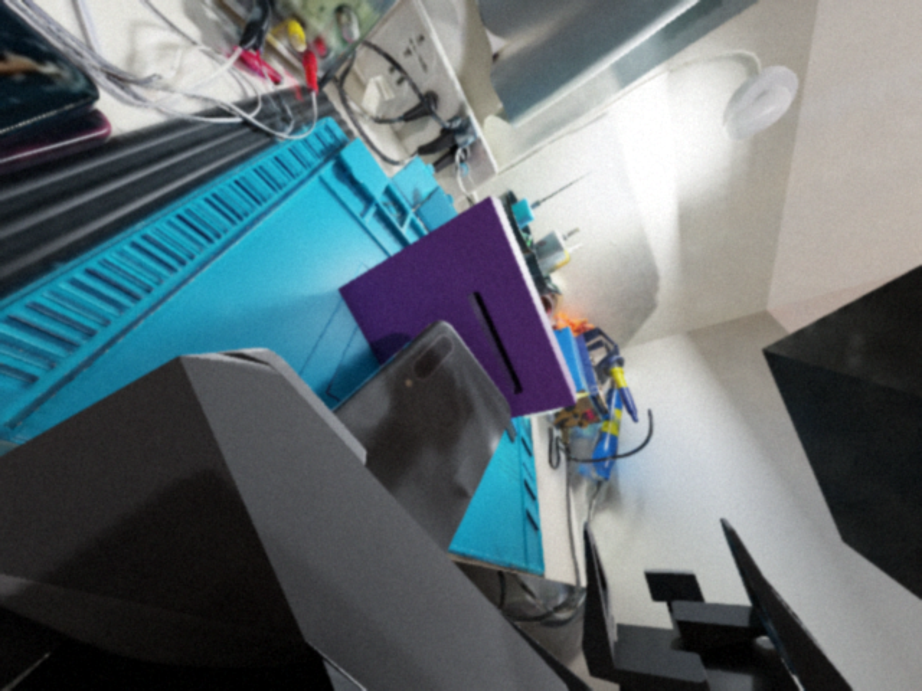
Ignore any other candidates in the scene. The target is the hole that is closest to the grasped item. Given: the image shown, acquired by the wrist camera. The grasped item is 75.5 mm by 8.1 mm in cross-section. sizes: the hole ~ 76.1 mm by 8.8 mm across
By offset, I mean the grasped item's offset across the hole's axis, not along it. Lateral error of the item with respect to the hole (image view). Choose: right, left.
Left
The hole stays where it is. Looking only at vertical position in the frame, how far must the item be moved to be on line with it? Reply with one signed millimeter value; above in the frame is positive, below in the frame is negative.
+5.4 mm
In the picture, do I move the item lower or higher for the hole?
Move it higher in the picture.
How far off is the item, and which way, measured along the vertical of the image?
5.4 mm toward the bottom
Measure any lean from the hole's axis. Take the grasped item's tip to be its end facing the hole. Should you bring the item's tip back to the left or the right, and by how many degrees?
The left, 9°
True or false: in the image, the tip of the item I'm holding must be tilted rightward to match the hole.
False
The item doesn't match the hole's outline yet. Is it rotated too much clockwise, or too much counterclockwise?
It's rotated too much counterclockwise.
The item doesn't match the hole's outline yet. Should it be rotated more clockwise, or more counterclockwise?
It should be rotated more clockwise.
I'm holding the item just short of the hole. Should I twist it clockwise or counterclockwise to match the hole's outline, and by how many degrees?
Clockwise, 8 degrees.
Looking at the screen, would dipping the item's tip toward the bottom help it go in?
Yes
